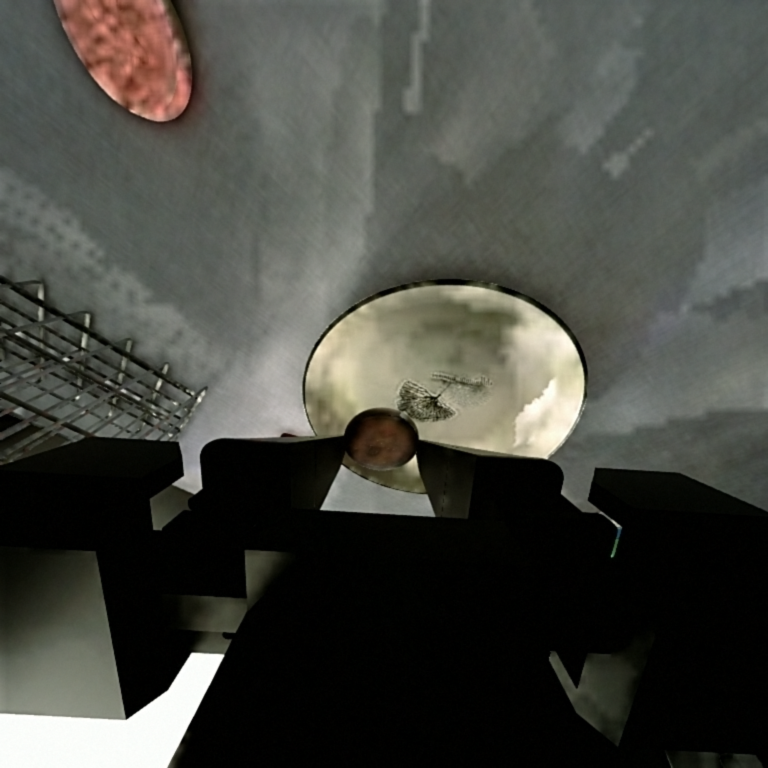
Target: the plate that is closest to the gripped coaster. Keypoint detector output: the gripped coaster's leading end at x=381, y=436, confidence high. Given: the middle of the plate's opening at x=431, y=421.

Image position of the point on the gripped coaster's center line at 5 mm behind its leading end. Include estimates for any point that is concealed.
x=381, y=441
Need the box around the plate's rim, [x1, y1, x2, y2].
[305, 286, 581, 492]
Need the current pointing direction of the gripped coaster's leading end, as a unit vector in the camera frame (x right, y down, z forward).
[0.02, -0.46, 0.89]
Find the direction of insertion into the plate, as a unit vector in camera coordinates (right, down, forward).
[0.10, -0.57, 0.82]
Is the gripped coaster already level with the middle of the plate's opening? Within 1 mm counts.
No
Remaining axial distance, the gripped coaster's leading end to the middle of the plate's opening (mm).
14.2 mm
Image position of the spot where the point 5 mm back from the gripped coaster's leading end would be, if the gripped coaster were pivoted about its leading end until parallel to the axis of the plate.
x=380, y=442
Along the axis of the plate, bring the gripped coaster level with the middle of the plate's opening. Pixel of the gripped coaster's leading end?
x=383, y=420
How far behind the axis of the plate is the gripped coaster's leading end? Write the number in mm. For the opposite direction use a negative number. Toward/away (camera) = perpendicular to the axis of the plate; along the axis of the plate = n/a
0.4
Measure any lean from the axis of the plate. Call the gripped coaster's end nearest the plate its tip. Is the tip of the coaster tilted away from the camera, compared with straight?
Yes
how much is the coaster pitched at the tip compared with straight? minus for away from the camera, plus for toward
-7°
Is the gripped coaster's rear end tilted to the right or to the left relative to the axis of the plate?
Right
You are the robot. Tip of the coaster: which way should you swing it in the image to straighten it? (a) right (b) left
a
